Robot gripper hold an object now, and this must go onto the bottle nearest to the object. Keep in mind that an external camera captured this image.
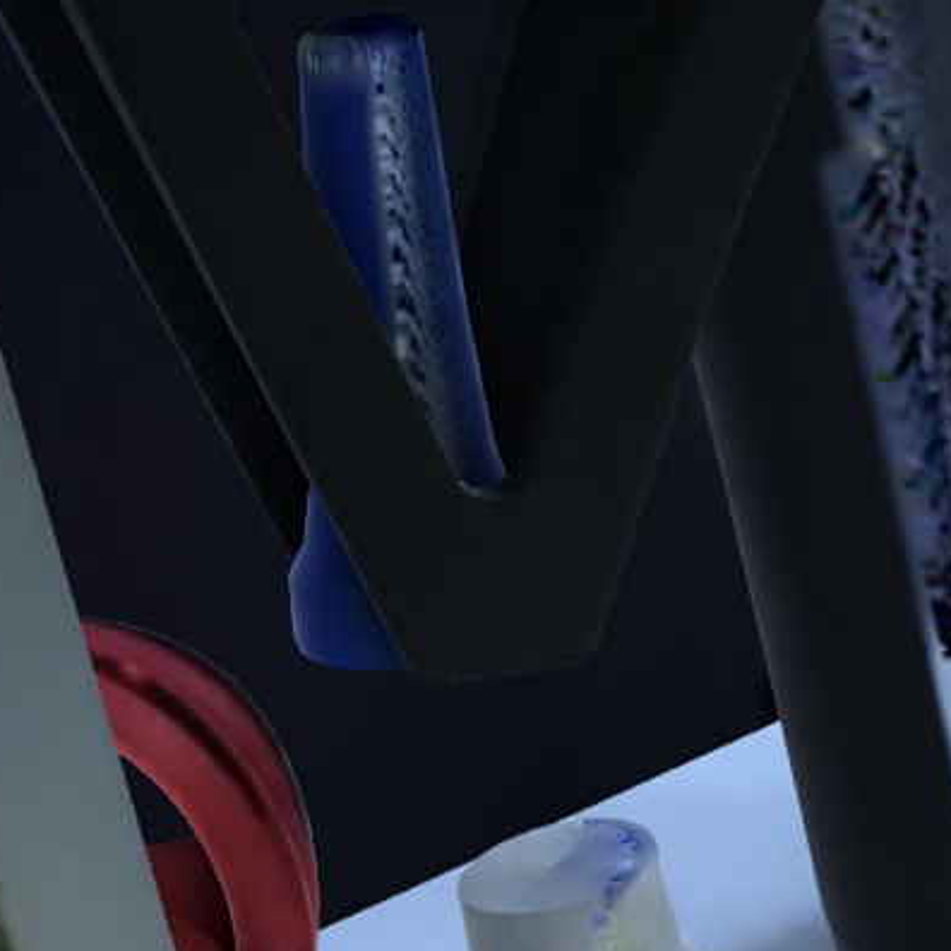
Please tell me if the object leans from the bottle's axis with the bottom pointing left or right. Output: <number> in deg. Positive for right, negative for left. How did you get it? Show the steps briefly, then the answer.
Bottom at (429, 625)
30 mm back along its center line: (373, 267)
If it were straight, that would be at (336, 277)
The difference has a component of 37.7 px right
At about 12.66 px/mm, that's 37.7 / 12.66 = 3.0 mm
Its top leans asin(3.0 / 30) = 6° that way, so its bottom points left
Answer: -6
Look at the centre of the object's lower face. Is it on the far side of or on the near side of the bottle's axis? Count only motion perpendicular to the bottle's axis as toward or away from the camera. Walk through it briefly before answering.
Bottom at (429, 625), bottle at (556, 863)
Gap along the axis ≈ 21.5 mm
Pushed straight on, it lands at (492, 864)
Its miss has a component of 14.7 px to the far side
Scale that way ≈ 4.4 px/mm
Offset = 14.7 / 4.4 = 3.3 mm
Answer: far side
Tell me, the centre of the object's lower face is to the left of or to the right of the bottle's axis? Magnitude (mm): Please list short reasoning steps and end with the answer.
Bottom at (429, 625), bottle at (556, 863)
Gap along the axis ≈ 21.5 mm
Pushed straight on, it lands at (492, 864)
Its miss has a component of 62.2 px left
Scale that way ≈ 12.23 px/mm
Offset = 62.2 / 12.23 = 5.1 mm
Answer: 5.1 mm left
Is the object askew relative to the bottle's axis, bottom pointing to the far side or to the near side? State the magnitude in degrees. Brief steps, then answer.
If it were straight, the object would be seen about 71° from end-on
It's seen about 72° from end-on
Its top leans 72 - 71 = 1° to the far side, so its bottom points to the near side
Answer: 1° to the near side
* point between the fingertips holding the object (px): (452, 639)
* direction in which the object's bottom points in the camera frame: [0.13, 0.93, 0.35]
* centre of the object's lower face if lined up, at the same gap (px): (493, 622)
